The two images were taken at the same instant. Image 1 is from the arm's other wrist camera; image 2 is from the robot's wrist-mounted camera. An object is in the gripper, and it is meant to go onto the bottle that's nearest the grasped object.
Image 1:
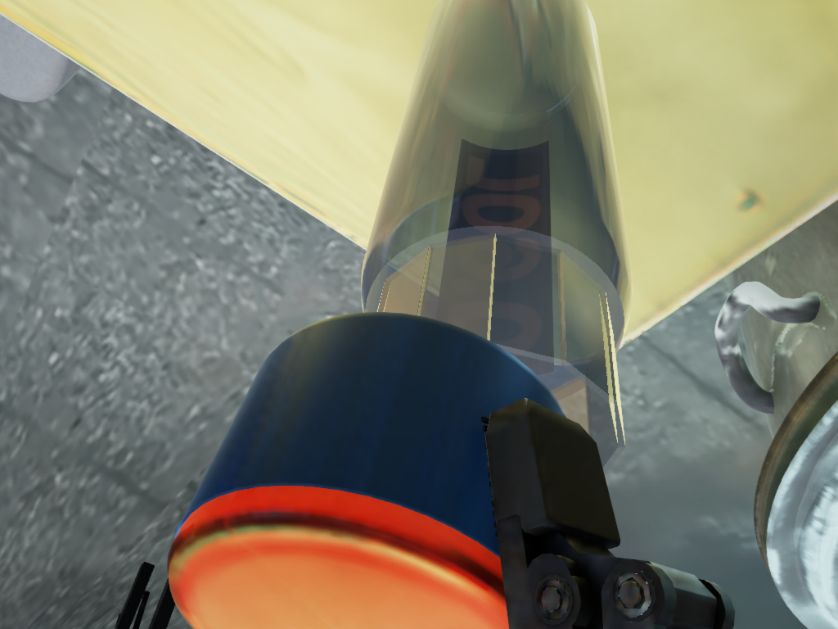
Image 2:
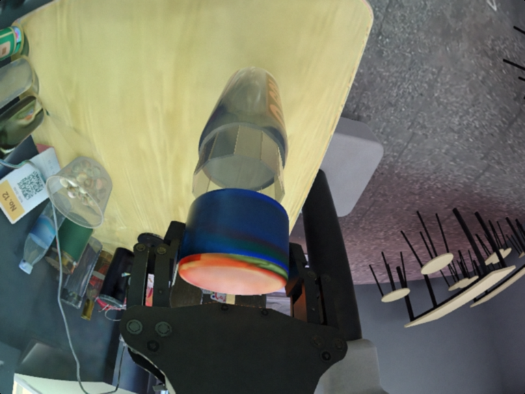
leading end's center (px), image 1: [409, 437]
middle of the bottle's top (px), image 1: [484, 437]
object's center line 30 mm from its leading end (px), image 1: [368, 575]
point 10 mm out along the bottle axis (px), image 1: [481, 478]
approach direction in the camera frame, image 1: [0.12, -0.69, 0.71]
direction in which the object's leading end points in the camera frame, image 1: [0.22, -0.62, 0.75]
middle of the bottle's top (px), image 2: [237, 193]
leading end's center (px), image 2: [238, 220]
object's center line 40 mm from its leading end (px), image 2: [232, 281]
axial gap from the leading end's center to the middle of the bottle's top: 7.3 mm
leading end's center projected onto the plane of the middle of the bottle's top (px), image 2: [239, 211]
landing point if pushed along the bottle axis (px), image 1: [414, 408]

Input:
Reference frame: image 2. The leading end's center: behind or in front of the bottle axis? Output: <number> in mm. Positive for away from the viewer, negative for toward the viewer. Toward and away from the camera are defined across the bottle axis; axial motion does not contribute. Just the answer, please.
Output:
+16.2

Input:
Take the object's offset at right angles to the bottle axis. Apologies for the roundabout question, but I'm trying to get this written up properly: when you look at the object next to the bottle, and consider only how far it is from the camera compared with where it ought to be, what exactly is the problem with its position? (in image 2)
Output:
It's too far from the camera

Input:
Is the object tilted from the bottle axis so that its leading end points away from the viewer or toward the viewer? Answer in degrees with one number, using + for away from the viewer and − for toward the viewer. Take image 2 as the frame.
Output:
-7

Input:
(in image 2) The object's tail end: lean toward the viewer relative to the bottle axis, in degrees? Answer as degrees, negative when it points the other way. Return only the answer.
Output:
-7

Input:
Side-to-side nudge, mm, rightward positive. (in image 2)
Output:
-2.4 mm

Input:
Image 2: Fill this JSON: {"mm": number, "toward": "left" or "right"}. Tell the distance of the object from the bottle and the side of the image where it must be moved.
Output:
{"mm": 2.4, "toward": "left"}

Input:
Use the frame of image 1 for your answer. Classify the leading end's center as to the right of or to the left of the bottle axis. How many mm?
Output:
left, 14.8 mm

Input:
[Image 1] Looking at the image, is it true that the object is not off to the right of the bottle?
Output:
Yes
